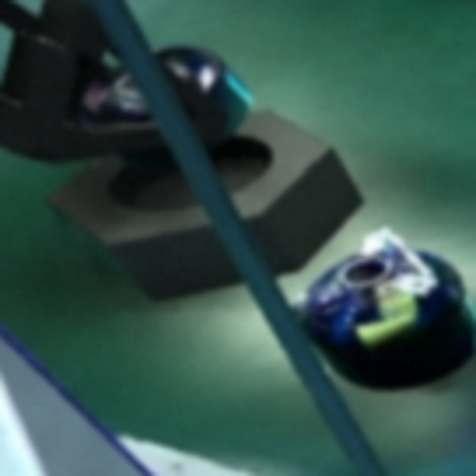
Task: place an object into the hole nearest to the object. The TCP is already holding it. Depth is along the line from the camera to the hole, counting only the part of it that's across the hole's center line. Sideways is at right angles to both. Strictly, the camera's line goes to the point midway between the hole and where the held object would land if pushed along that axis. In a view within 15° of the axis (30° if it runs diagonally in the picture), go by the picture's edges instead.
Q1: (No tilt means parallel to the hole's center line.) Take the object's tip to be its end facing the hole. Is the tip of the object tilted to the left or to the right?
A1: The tip is tilted to the right.
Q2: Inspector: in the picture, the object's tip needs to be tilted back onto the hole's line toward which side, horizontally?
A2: Left
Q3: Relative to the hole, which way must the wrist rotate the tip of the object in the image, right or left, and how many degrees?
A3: Left, 11 degrees
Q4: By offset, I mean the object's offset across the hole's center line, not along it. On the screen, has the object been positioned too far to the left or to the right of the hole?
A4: It has been positioned too far to the right.
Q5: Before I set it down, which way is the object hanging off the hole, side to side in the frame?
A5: Right
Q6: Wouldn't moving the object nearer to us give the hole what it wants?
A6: Yes
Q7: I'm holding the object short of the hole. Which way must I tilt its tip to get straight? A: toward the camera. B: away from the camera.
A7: A
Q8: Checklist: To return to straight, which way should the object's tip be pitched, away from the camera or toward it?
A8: The tip should be pitched 4° toward the camera.
